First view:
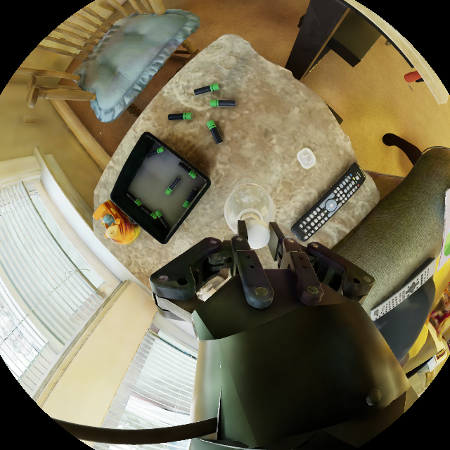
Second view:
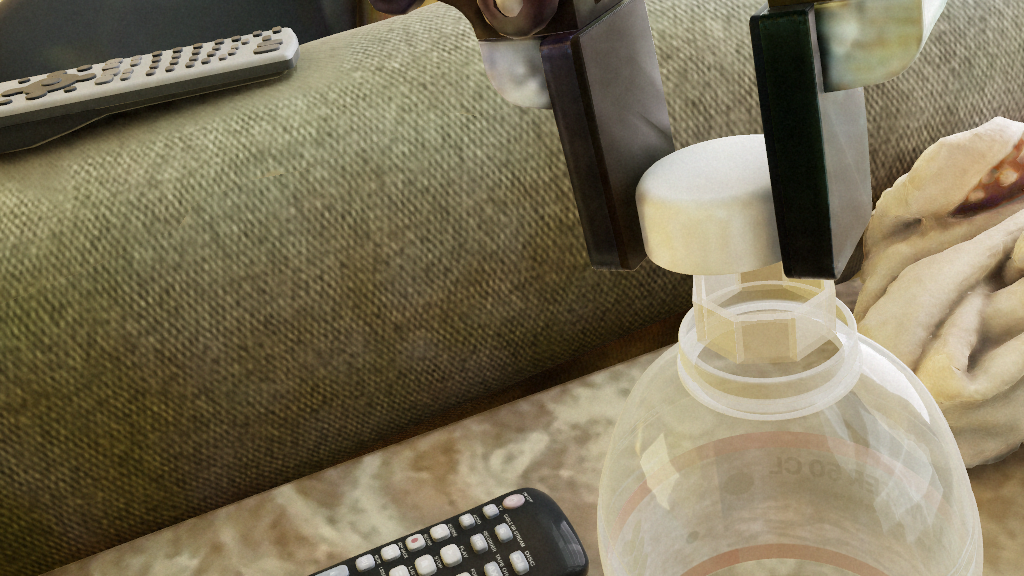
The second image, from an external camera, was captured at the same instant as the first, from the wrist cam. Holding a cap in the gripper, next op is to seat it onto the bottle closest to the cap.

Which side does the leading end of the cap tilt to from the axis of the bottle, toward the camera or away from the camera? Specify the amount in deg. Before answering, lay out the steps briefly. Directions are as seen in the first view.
If it were straight, the cap would be seen about 22° from end-on
It's seen about 27° from end-on
Its back end leans 27 - 22 = 5° away from the camera, so its leading end points toward the camera
=> 5° toward

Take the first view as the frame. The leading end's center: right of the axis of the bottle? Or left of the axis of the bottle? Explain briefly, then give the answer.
Leading end at [255, 232], bottle at [250, 225]
Gap along the axis ≈ 5.2 mm
Pushed straight on, it lands at [255, 230]
Its miss has a component of 4.7 px right
Scale that way ≈ 1.01 px/mm
Offset = 4.7 / 1.01 = 4.7 mm
=> Right

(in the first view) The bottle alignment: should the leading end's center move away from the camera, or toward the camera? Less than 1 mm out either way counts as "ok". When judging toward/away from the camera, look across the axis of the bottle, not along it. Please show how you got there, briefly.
The first view: leading end at [255, 232], bottle at [250, 225]
The second view: leading end at [732, 232], bottle at [761, 279]
Let g be the gap along the axis, d the offset away from the first view's camera, and s the offset to the right in the first view
s ≈ 4.7 mm
In the first view it looks 6.3 mm out along the axis: 0.34 g + 0.94 d - 0.04 s = 6.3
In the second view it looks 7.5 mm out along the axis: 0.83 g + 0.55 d + 0.1 s = 7.5
Solving: g = 5.1 mm, d = 5.0 mm
=> Toward

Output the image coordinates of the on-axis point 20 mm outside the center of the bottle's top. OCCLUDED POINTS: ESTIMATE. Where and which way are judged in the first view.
[250, 233]

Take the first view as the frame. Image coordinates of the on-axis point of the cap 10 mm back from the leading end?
[257, 236]

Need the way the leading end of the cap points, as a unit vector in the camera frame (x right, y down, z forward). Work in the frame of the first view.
[0.02, -0.39, 0.92]

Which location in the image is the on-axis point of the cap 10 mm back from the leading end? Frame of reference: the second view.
[722, 171]

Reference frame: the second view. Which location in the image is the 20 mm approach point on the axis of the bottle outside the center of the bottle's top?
[752, 159]

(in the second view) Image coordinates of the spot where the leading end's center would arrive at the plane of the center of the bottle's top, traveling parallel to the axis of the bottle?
[735, 260]
